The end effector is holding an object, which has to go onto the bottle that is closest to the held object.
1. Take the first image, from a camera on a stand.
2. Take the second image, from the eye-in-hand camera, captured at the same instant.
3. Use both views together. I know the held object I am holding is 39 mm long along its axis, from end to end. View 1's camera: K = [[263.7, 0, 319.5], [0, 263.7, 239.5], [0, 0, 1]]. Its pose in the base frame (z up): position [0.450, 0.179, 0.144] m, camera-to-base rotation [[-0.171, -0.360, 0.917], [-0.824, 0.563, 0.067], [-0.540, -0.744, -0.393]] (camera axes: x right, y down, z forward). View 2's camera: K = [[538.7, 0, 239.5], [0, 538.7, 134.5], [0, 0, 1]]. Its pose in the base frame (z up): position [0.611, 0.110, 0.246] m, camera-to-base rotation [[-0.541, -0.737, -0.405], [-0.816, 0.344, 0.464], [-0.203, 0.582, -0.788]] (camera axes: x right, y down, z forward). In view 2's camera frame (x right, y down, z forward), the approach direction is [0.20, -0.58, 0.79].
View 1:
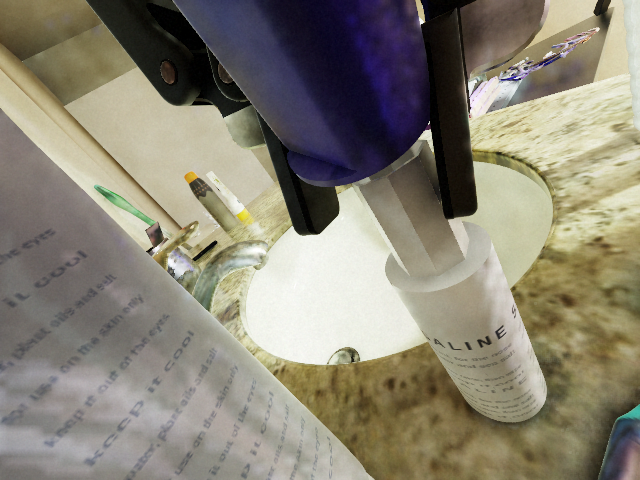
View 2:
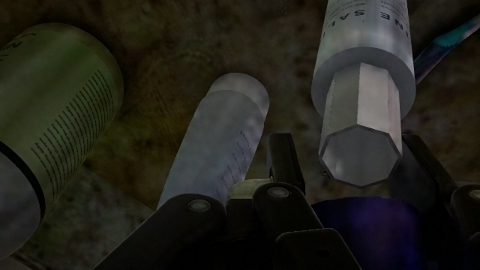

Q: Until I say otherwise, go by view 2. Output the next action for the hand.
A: Swing the object's rear end 8° to the left and 26° toward the viewer, pivoting on its leading end. Move the object 0.1 cm to the right and 1.1 cm toward the viewer. Then slide it straight on.
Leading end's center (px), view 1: (354, 127)
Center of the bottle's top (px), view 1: (385, 161)
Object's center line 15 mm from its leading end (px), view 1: (324, 66)
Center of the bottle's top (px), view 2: (359, 158)
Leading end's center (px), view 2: (354, 219)
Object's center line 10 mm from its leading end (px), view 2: (357, 254)
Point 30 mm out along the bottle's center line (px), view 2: (356, 233)
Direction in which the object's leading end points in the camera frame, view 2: [0.02, -0.87, 0.48]
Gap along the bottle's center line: 1.4 cm
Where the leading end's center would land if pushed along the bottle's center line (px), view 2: (356, 186)
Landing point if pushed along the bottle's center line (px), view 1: (381, 177)
